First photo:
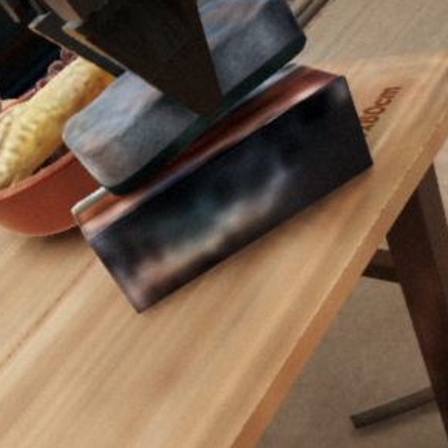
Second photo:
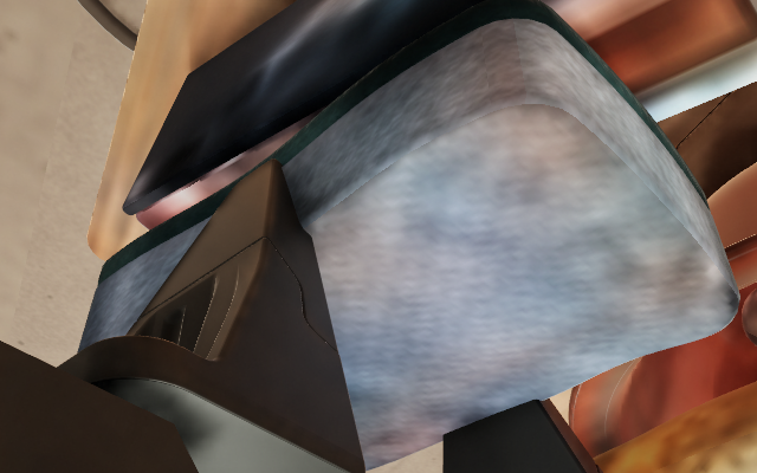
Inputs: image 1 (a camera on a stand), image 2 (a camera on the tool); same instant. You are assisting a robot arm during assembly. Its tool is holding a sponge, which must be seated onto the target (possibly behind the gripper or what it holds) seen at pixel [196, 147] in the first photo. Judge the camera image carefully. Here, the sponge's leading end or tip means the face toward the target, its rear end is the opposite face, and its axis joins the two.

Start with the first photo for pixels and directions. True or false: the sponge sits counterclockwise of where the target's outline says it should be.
True.
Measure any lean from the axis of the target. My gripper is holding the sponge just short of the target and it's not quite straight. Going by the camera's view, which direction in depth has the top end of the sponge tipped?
Away from the camera
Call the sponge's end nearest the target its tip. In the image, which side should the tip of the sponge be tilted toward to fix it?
Left
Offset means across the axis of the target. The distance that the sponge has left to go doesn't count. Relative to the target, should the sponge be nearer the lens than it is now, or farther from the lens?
Nearer
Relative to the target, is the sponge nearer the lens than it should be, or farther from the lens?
Farther
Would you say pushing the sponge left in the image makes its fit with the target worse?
No
